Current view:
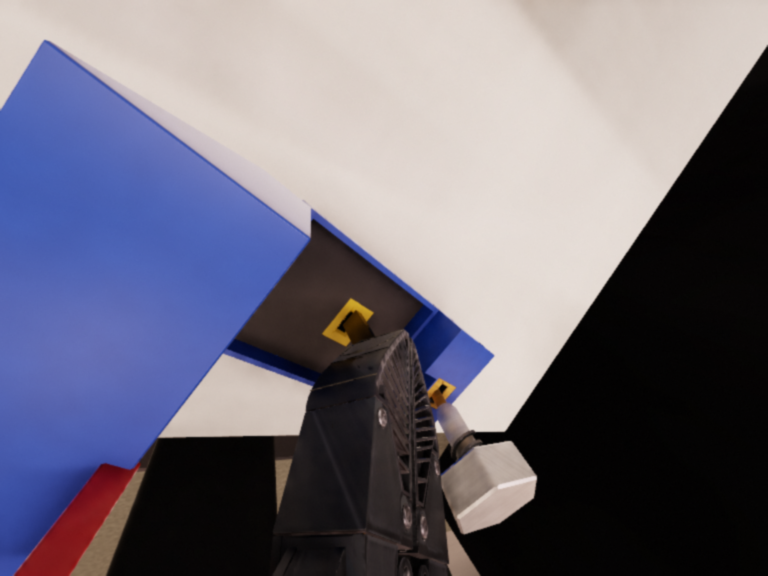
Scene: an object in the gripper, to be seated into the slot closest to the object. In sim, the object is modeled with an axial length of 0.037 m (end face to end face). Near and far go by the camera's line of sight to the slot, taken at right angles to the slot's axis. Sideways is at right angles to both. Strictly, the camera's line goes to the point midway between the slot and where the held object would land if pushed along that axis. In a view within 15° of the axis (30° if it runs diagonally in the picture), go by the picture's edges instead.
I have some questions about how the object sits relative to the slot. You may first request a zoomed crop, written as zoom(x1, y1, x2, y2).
zoom(300, 280, 400, 380)
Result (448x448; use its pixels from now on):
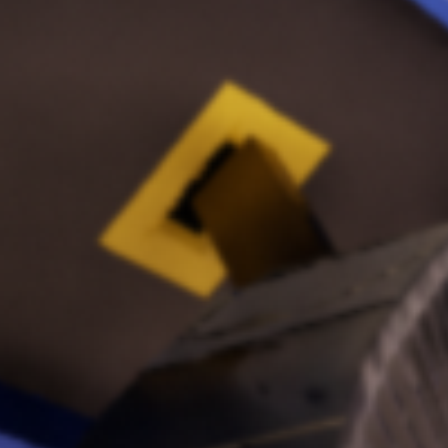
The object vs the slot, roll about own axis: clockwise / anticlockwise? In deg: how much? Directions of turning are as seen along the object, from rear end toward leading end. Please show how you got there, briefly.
Across its leading end, its midline runs from (203, 209) to (262, 141)
Matched to the slot, that would run from (204, 209) to (261, 140)
So it's rolled about 2° clockwise
So: 2° clockwise
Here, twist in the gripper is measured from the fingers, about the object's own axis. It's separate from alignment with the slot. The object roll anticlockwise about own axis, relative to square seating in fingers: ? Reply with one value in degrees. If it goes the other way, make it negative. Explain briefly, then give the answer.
Across its leading end, its midline runs from (203, 209) to (262, 141)
Square in the fingers, that would run from (196, 203) to (270, 147)
So it's rolled about 14° anticlockwise
So: 14
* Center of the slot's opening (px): (217, 194)
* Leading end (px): (233, 175)
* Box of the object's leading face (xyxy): [190, 132, 275, 216]
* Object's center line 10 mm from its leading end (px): (256, 218)
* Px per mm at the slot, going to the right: 8.1
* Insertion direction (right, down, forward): [-0.37, -0.40, 0.84]
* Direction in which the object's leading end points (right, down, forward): [-0.38, -0.41, 0.83]
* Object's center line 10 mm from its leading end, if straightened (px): (256, 217)
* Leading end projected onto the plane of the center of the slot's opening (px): (231, 172)
